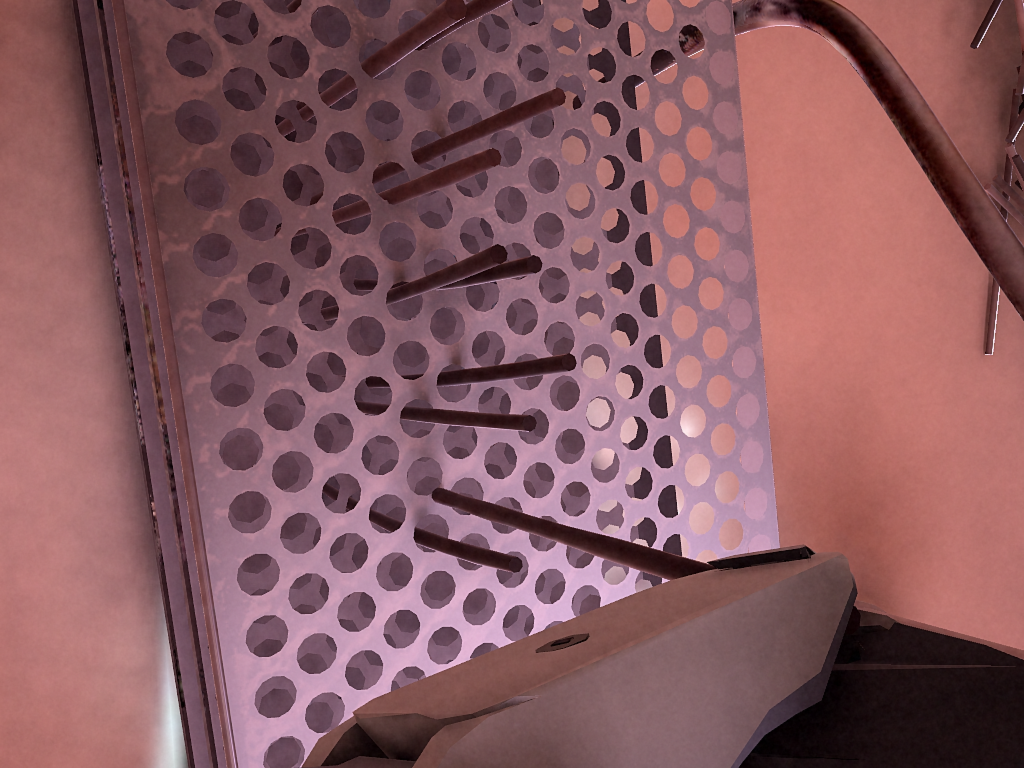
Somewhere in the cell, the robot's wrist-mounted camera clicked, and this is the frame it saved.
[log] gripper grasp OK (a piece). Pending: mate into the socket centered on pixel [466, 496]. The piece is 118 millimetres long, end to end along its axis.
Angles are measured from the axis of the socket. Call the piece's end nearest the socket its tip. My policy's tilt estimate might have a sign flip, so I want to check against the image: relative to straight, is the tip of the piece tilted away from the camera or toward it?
The tip is tilted away from the camera.
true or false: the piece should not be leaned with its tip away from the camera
true
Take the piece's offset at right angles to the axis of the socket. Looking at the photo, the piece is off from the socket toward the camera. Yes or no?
Yes
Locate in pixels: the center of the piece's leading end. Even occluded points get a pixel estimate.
(438, 495)
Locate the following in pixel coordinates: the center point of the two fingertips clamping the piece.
(799, 540)
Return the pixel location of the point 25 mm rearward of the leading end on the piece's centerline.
(482, 508)
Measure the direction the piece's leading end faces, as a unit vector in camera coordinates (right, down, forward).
[-0.39, 0.01, 0.92]
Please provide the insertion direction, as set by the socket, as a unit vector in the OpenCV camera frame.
[-0.50, -0.02, 0.87]
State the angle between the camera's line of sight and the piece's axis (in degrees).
19
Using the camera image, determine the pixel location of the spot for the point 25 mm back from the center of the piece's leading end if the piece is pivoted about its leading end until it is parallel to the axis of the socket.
(497, 512)
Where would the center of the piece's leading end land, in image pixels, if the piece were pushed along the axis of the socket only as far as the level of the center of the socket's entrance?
(438, 495)
